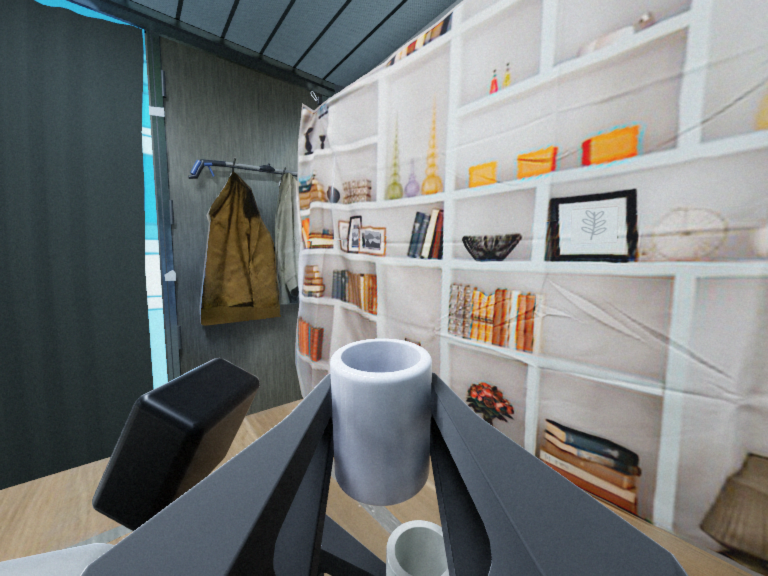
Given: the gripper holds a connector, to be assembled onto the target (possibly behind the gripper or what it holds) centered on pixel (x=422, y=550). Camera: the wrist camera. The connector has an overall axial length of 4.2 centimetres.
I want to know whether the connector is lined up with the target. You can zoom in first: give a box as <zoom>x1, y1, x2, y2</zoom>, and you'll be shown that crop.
<zoom>160, 196, 540, 576</zoom>
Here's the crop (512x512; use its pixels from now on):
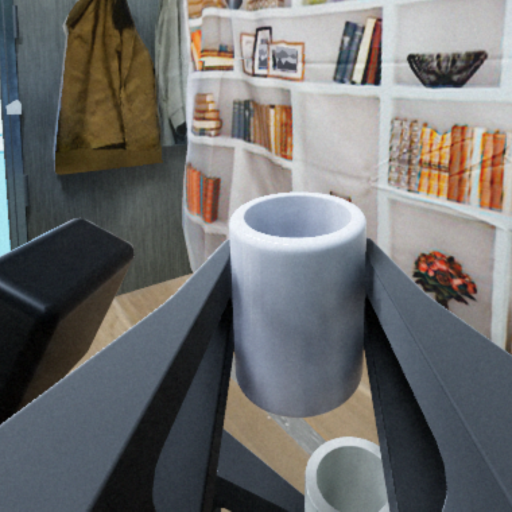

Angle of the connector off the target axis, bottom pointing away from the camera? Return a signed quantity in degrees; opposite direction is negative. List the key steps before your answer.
If it were straight, the connector would be seen about 55° from end-on
It's seen about 49° from end-on
Its top leans 55 - 49 = 6° towards the camera, so its bottom points away from the camera
Final answer: +6
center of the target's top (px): (353, 477)
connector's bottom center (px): (299, 364)
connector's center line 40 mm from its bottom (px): (298, 222)
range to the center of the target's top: 14.4 cm
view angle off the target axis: 45°
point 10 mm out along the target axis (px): (353, 441)
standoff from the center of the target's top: 29.9 mm
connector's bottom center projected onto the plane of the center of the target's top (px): (300, 470)
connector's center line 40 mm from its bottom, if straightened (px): (298, 216)
